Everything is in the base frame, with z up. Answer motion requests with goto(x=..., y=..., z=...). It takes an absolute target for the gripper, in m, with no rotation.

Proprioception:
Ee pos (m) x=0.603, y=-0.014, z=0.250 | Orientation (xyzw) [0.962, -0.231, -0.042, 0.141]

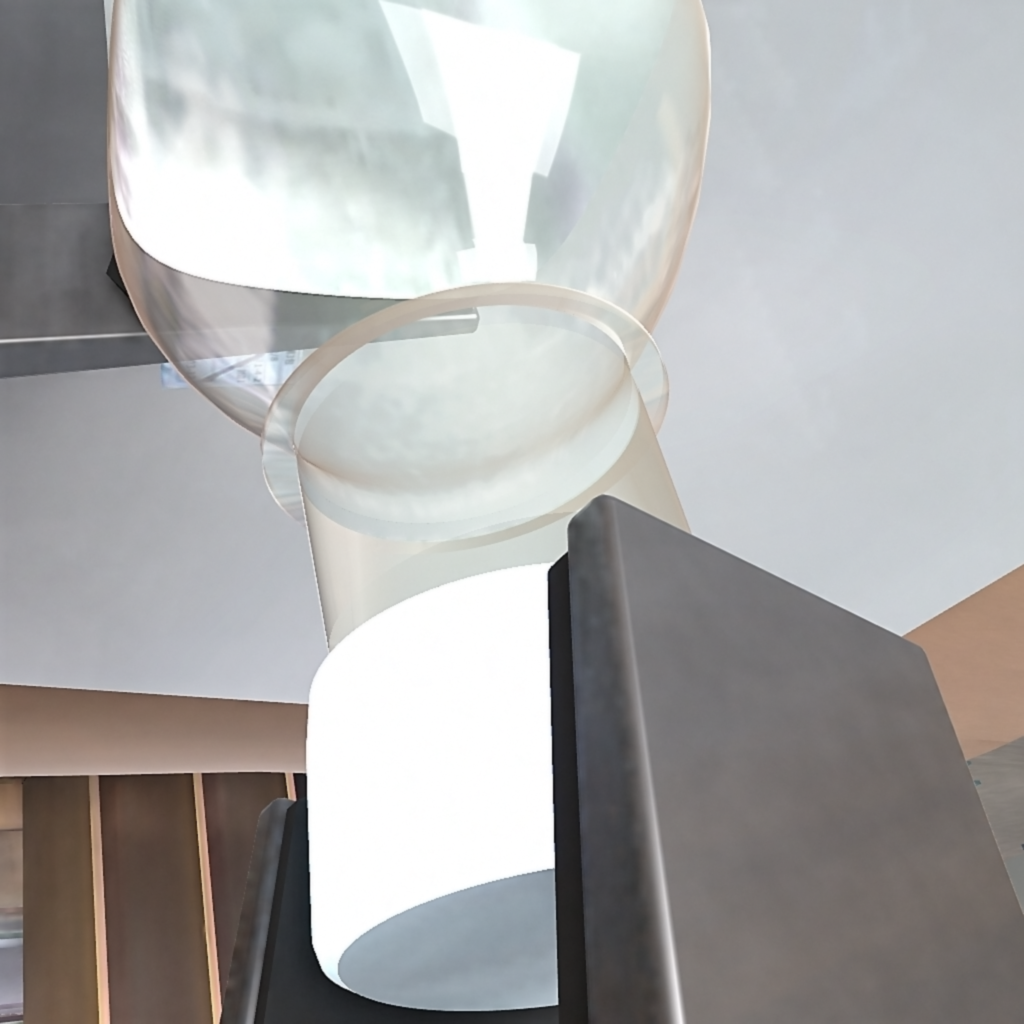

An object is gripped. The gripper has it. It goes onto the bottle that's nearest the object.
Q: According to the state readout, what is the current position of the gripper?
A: x=0.603, y=-0.014, z=0.250
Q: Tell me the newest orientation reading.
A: [0.962, -0.231, -0.042, 0.141]
